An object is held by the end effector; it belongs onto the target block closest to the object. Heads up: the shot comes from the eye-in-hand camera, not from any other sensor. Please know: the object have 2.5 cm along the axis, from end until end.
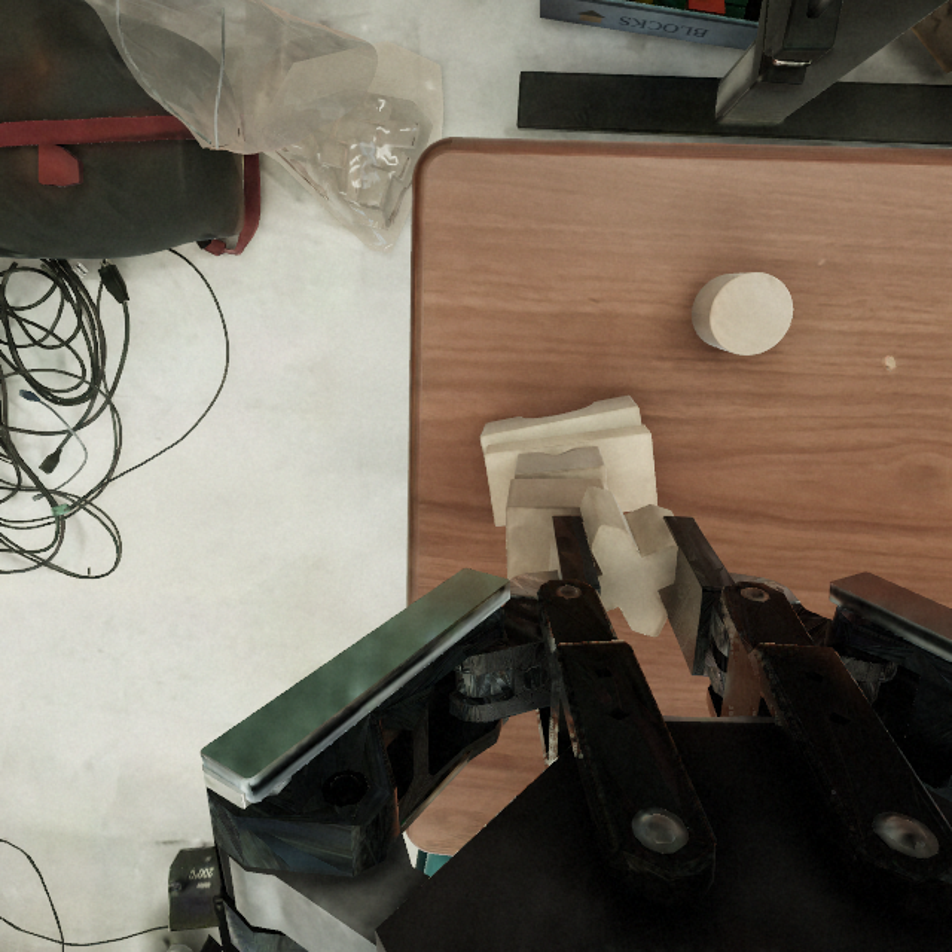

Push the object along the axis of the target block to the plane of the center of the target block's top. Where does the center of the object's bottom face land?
(611, 527)
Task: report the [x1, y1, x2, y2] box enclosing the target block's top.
[504, 506, 611, 602]
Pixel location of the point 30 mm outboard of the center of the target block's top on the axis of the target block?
(560, 602)
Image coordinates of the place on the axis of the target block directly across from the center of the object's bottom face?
(558, 565)
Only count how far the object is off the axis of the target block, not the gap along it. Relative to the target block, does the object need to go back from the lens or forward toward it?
Back from the lens, 5.9 mm.
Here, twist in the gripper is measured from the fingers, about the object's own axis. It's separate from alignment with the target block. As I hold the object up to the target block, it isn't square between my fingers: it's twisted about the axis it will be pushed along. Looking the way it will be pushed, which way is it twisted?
Clockwise
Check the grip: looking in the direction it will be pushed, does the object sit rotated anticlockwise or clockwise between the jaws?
It sits rotated clockwise between the jaws.
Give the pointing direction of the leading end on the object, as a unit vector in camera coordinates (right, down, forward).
[0.05, -0.34, 0.94]
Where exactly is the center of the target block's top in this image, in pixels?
(557, 555)
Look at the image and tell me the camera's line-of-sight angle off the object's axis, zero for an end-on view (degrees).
26
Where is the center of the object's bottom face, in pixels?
(614, 536)
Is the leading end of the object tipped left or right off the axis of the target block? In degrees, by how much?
2° left
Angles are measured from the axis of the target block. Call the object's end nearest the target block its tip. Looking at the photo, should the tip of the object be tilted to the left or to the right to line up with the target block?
To the right.
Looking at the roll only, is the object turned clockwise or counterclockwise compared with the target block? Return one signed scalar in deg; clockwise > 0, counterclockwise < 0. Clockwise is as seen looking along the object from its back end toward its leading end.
+20
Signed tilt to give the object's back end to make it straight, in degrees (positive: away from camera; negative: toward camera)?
-5°
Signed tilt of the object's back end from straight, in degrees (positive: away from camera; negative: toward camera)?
+5°
